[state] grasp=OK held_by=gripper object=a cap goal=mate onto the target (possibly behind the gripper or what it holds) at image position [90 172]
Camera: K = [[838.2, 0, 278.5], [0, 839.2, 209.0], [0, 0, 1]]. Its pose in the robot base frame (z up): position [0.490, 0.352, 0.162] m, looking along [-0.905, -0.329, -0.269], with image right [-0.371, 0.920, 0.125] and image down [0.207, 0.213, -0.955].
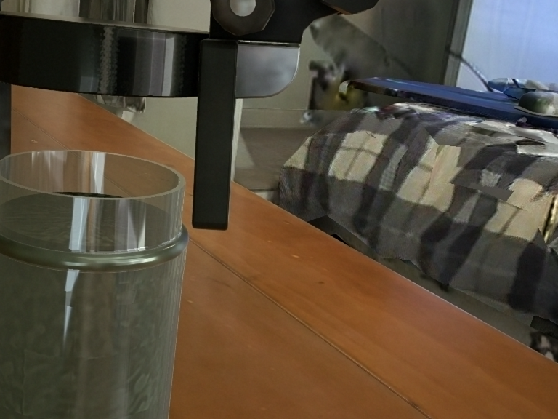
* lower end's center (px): x=99, y=83
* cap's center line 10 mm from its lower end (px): x=101, y=33
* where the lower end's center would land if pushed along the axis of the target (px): x=93, y=173
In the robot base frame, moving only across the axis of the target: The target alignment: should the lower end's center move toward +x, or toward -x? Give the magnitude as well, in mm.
-x, 0.3 mm
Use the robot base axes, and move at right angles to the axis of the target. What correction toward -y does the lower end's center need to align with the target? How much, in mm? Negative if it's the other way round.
0.8
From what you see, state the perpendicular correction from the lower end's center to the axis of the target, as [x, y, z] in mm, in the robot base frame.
[-0.3, -0.8, 0.0]
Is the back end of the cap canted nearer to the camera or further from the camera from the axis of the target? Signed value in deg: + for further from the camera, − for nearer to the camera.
3.1
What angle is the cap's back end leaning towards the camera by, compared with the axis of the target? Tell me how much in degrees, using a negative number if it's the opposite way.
-3.1
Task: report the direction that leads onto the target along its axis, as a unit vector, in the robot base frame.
[0.00, 0.00, -1.00]
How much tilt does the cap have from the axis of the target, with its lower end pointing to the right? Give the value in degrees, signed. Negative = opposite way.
1.0
